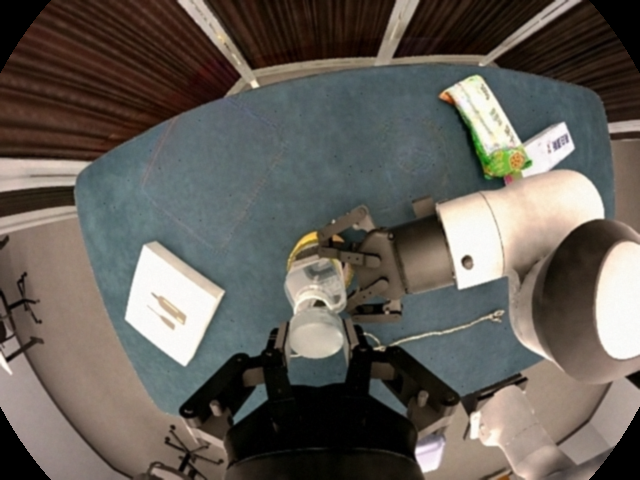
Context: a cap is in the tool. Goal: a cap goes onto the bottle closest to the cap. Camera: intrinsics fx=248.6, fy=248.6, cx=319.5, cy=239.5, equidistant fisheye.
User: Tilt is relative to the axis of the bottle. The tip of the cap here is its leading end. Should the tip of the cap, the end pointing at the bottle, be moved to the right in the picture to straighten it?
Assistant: Yes
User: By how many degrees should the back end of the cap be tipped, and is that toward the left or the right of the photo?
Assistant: 7°, toward the left.
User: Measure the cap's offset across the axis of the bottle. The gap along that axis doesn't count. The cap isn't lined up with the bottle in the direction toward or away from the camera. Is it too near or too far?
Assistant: Too near
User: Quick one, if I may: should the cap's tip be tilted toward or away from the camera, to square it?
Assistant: Away
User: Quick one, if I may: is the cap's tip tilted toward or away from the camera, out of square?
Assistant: Toward
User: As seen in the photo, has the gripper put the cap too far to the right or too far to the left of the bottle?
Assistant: It has put it too far to the right.
